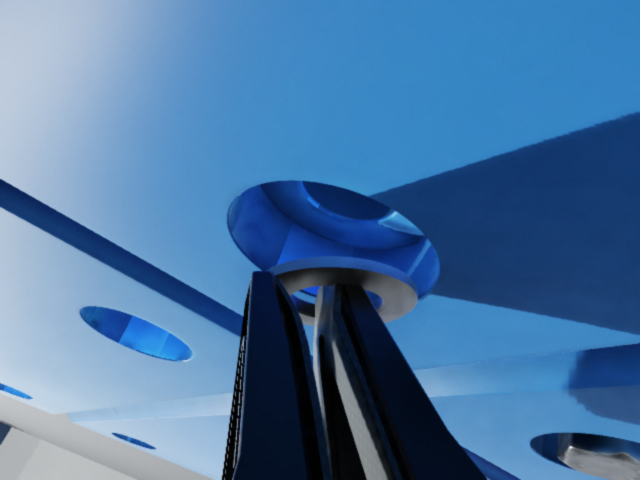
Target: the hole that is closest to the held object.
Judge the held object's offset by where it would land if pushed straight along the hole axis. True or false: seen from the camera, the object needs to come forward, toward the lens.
True
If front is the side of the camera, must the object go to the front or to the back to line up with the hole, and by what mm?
To the front, 4.2 mm.
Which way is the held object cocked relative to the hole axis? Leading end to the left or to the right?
left
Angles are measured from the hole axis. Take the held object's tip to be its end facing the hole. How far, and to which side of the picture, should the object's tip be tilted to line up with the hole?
14° to the right
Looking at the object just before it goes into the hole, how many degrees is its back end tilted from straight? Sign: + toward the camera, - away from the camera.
-4°
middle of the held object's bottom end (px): (336,289)
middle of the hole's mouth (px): (329,253)
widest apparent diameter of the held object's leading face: 161 px
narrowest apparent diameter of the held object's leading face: 61 px
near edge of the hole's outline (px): (346,189)
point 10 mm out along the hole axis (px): (313,299)
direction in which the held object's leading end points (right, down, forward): [0.04, -0.89, 0.46]
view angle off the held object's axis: 68°
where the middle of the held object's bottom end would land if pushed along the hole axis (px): (342,268)
